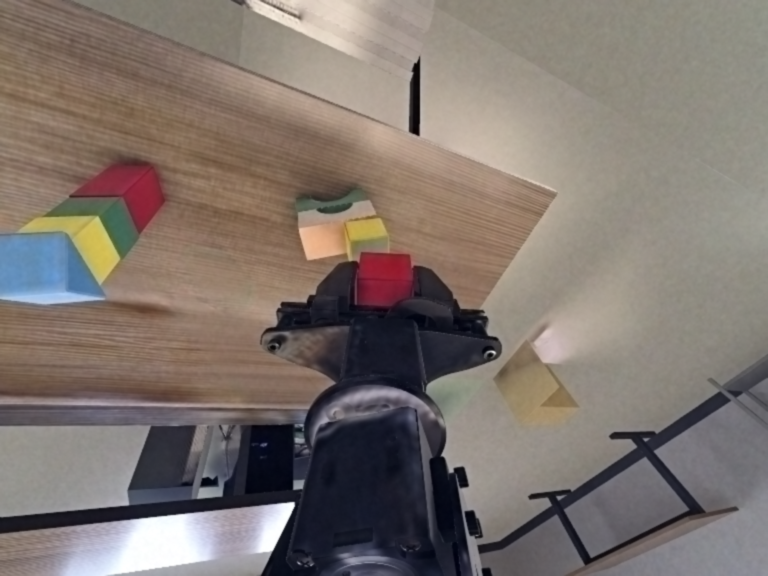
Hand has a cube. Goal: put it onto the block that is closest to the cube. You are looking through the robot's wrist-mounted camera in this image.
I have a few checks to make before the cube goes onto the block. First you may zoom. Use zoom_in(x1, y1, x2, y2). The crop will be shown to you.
zoom_in(290, 180, 460, 350)
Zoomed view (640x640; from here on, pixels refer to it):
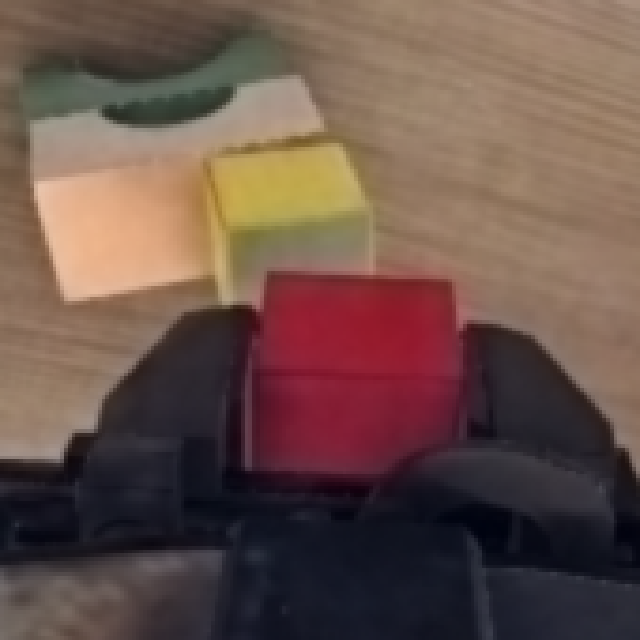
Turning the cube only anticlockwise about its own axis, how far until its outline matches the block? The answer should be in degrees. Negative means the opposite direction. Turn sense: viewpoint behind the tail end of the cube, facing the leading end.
+5
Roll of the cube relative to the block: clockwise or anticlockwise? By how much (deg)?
clockwise, 5°
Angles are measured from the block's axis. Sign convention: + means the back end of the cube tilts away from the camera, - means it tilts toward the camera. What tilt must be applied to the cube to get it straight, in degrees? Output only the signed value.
+7
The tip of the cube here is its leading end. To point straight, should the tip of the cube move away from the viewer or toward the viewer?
toward
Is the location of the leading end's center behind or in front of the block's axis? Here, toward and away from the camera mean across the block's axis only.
in front
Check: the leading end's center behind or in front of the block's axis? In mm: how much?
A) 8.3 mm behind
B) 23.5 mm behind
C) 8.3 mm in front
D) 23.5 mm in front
C
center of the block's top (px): [302, 285]
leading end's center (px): [355, 347]
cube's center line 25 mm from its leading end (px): [353, 435]
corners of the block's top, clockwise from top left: [220, 229], [375, 208], [377, 337], [234, 358]
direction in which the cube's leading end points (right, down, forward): [0.01, -0.57, 0.82]
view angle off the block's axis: 34°
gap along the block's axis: 35.1 mm
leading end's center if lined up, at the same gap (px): [339, 393]
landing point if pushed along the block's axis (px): [315, 242]
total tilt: 13°
